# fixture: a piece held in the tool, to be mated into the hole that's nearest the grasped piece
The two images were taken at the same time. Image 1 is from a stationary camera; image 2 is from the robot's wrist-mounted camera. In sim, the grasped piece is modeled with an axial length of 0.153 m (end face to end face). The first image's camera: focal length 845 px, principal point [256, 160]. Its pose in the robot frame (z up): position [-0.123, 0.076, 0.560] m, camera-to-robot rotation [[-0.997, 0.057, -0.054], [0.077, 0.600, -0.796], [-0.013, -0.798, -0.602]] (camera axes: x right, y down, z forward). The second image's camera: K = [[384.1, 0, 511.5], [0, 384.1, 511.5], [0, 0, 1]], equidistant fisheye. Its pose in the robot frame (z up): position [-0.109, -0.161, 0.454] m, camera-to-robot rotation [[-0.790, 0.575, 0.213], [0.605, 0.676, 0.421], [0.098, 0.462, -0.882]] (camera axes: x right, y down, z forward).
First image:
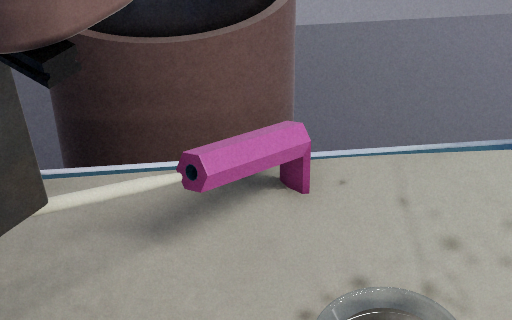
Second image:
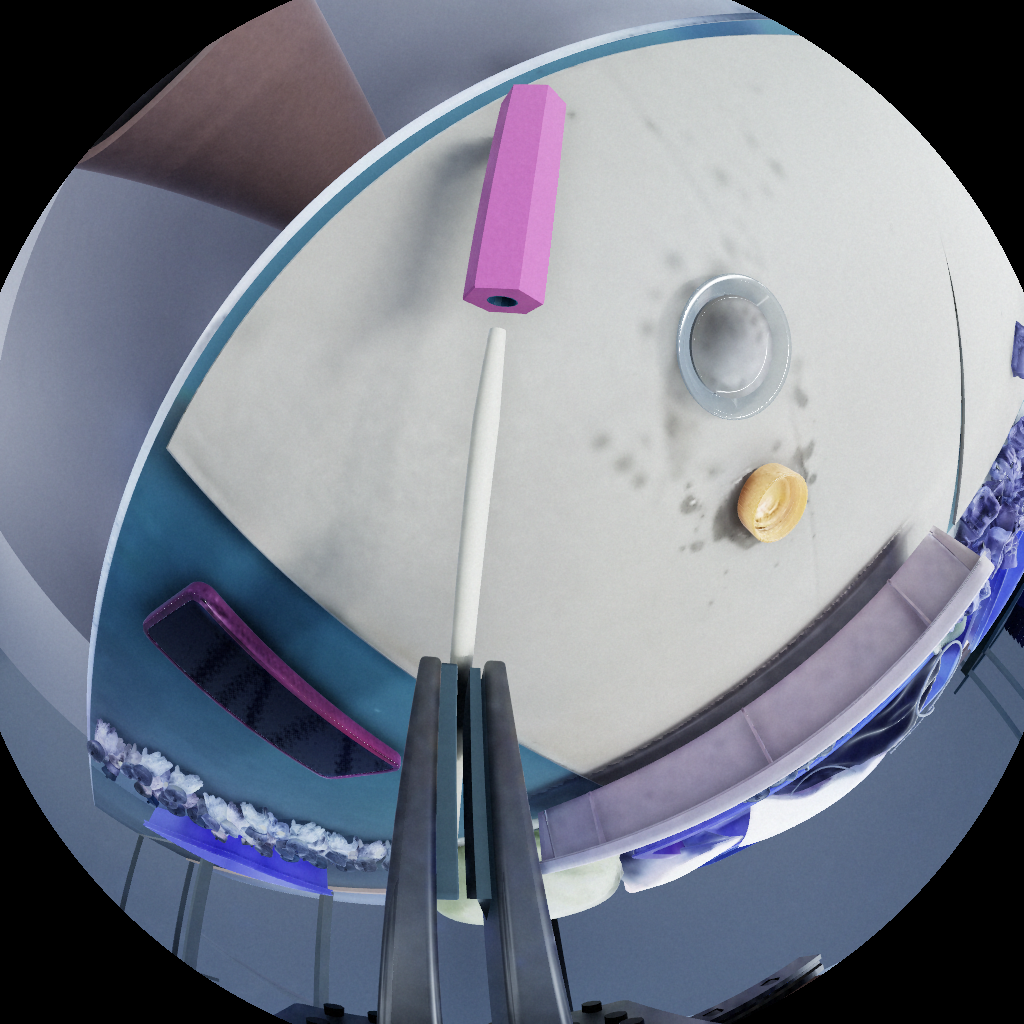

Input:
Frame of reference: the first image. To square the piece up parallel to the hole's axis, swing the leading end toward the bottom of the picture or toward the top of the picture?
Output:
up

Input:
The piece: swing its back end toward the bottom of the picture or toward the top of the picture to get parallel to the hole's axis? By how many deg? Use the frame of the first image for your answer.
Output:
down, 4°

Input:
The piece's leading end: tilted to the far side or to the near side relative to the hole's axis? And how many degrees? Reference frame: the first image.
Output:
far side, 2°

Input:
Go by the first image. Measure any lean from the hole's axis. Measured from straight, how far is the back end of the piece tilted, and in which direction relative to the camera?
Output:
2°, toward the camera
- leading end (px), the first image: [179, 177]
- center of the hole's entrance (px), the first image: [191, 172]
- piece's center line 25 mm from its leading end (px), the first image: [126, 188]
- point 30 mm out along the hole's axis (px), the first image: [127, 193]
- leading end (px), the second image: [497, 328]
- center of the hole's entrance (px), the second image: [502, 301]
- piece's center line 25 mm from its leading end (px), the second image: [481, 456]
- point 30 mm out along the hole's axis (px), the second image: [483, 452]
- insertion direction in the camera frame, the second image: [0.12, -0.98, -0.19]
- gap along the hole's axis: 6 mm
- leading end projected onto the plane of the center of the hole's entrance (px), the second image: [501, 302]
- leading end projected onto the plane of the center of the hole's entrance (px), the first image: [191, 173]

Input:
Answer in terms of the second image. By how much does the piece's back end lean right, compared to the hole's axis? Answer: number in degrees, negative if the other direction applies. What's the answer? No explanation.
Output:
0

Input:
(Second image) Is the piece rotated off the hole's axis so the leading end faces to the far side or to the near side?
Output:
far side

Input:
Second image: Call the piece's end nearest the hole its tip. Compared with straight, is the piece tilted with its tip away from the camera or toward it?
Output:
It's tilted with its tip away from the camera.
